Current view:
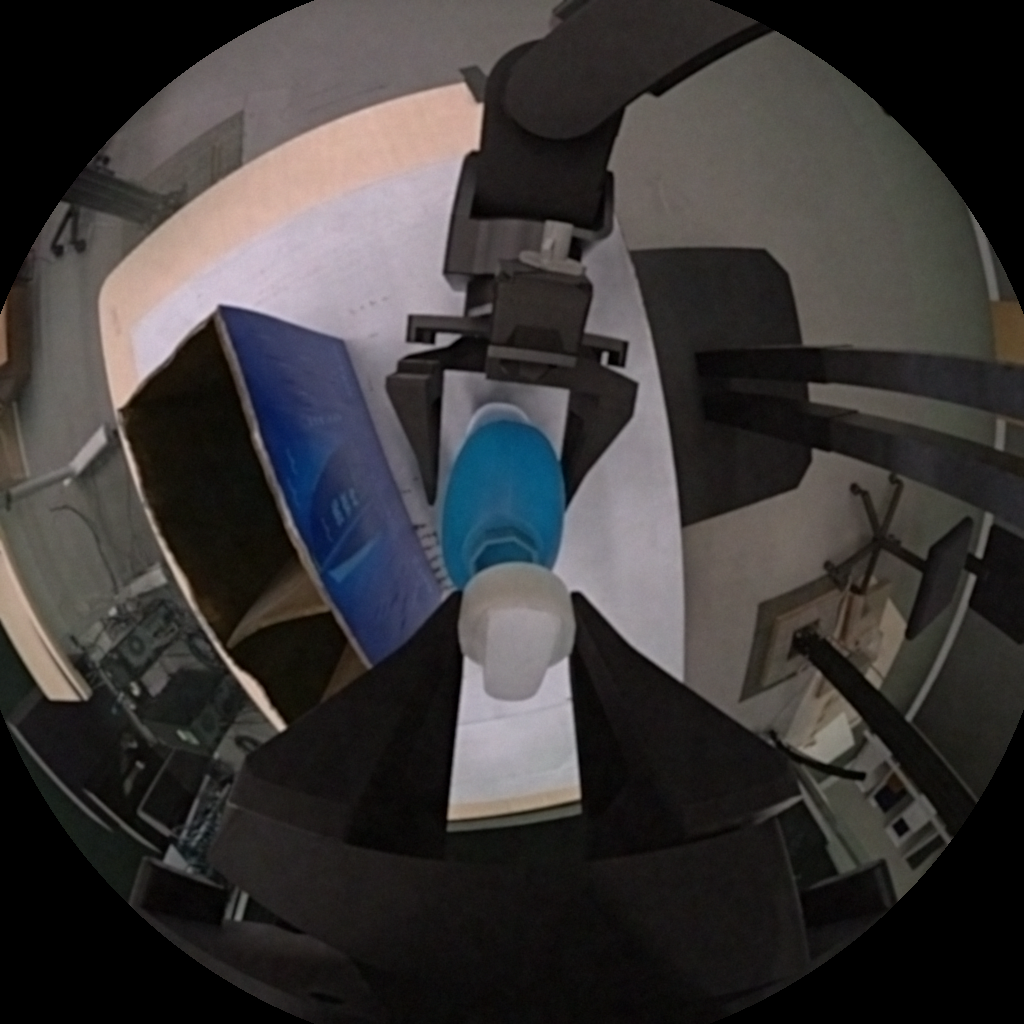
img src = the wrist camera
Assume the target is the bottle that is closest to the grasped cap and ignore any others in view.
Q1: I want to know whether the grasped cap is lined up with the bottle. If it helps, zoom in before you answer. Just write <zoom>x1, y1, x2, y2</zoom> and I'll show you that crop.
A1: <zoom>410, 480, 630, 700</zoom>
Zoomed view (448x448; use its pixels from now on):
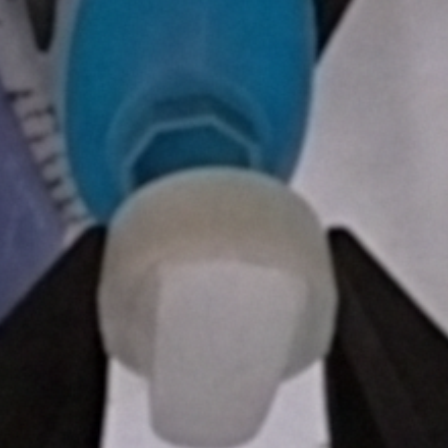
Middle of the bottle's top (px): (193, 183)
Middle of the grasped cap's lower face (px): (216, 252)
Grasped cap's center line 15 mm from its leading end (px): (217, 333)
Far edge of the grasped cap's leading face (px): (225, 322)
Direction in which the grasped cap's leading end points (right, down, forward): [0.01, -0.52, 0.86]
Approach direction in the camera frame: [-0.06, -0.33, 0.94]
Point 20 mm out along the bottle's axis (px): (199, 244)
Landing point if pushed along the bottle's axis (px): (205, 169)
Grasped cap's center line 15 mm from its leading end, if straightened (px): (225, 315)
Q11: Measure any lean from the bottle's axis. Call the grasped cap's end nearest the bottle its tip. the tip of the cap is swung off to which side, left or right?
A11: right
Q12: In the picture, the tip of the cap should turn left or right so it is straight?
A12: left
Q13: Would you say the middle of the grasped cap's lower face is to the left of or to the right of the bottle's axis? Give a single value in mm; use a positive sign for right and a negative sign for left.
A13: 2
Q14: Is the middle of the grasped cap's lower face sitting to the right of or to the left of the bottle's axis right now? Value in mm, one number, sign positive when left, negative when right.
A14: -2
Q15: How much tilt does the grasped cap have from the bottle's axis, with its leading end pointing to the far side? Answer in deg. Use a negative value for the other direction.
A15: -12
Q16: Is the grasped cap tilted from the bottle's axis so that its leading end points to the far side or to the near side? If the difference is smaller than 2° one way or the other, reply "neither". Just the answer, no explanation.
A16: Near side
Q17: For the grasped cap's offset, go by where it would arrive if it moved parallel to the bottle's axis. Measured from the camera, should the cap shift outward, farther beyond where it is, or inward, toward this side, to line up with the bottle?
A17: Outward
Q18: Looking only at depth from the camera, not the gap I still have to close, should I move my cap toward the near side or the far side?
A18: Toward the far side.
